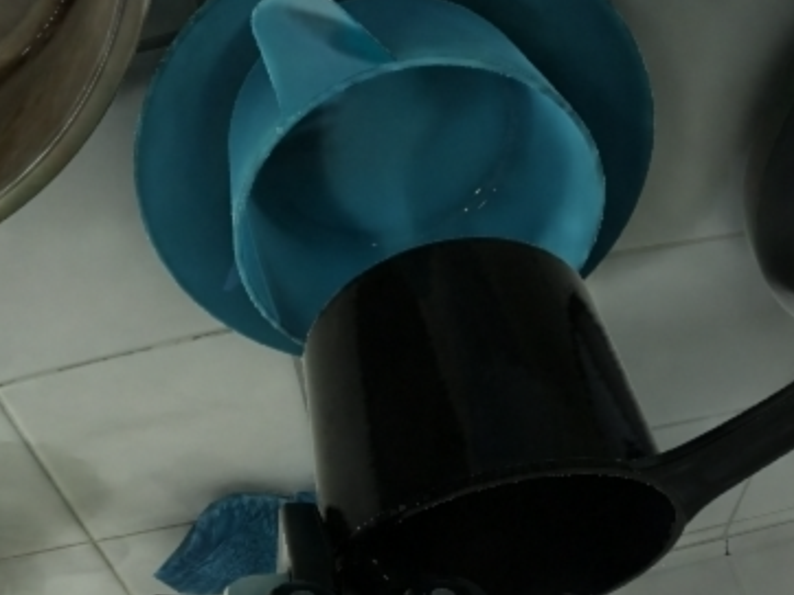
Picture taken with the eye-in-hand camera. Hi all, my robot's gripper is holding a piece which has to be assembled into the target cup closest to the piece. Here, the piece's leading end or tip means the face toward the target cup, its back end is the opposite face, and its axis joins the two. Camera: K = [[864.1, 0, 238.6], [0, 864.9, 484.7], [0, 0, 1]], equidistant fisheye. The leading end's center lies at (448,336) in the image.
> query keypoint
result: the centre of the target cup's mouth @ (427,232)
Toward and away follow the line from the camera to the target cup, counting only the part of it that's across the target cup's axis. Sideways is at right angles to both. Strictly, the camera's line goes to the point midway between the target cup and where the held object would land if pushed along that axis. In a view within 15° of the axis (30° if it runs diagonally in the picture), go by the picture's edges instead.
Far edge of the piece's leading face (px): (475,409)
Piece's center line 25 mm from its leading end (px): (471,422)
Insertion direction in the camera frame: [-0.09, -0.81, 0.58]
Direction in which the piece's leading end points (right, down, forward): [-0.08, -0.86, 0.51]
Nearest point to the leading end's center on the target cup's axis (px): (450,291)
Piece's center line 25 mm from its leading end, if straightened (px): (475,416)
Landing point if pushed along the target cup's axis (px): (426,276)
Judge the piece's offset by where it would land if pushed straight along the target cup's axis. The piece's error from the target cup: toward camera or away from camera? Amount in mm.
Away from camera, 14 mm.
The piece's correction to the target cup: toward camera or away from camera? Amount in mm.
Toward camera, 14 mm.
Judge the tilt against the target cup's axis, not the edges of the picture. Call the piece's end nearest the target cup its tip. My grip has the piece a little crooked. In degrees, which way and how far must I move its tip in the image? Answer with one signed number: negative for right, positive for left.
3°
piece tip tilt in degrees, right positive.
3
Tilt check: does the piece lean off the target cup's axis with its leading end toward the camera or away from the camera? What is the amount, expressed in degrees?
5 degrees toward
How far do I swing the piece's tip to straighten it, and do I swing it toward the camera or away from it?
5°, away from the camera
